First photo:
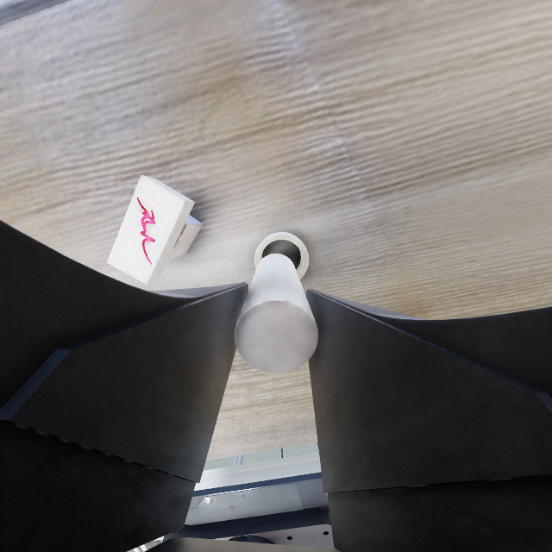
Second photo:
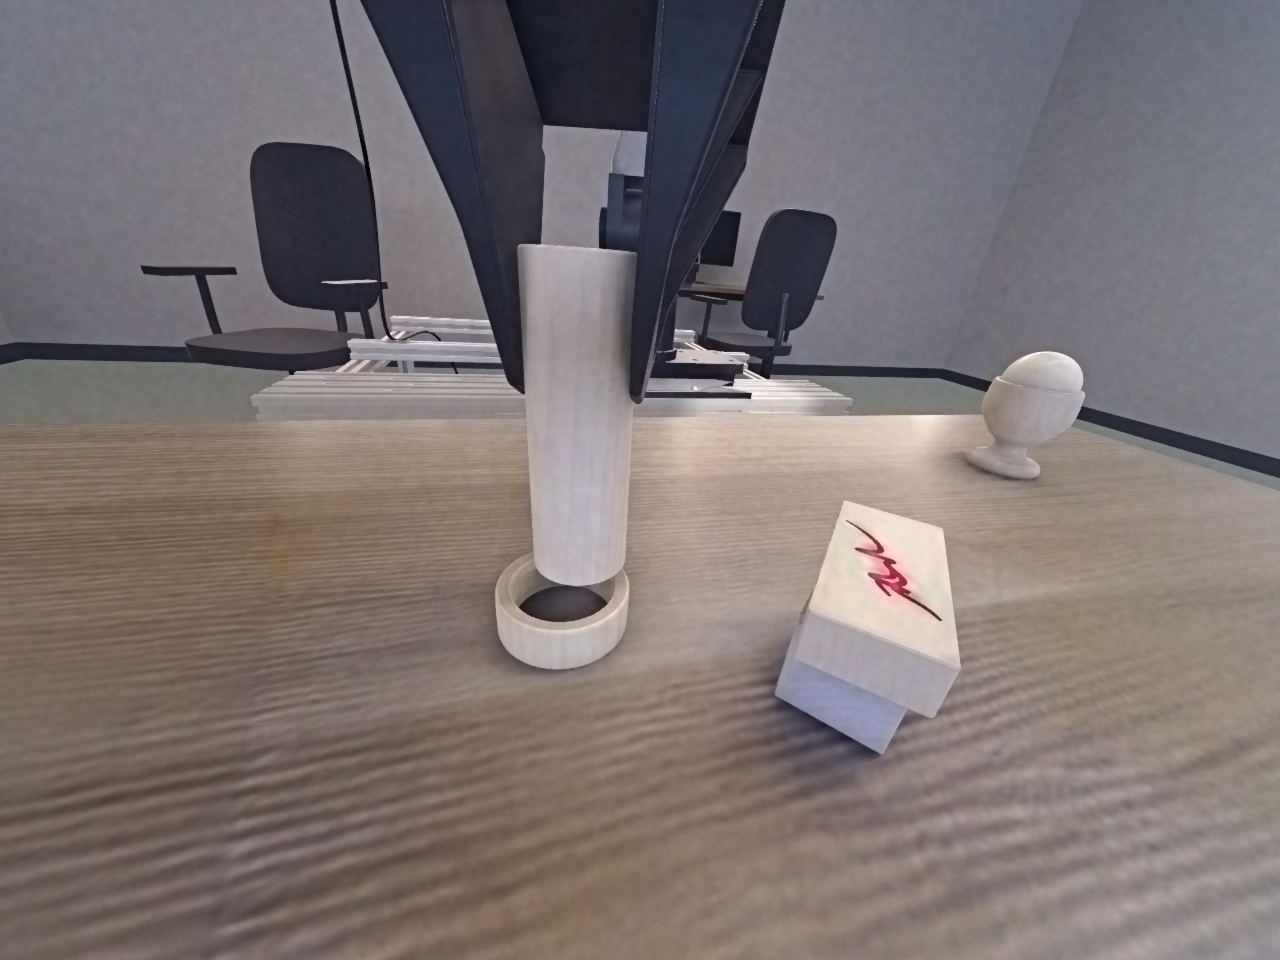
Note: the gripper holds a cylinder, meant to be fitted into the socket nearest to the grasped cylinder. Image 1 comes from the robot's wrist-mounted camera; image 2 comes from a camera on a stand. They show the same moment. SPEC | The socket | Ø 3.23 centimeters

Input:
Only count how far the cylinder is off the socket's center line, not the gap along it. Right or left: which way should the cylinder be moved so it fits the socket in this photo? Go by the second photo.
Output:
left

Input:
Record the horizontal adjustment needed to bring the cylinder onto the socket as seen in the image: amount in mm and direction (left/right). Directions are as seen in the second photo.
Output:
5.1 mm left

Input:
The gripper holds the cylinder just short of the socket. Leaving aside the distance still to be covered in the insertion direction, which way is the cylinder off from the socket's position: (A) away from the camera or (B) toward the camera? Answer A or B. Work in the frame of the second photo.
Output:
A
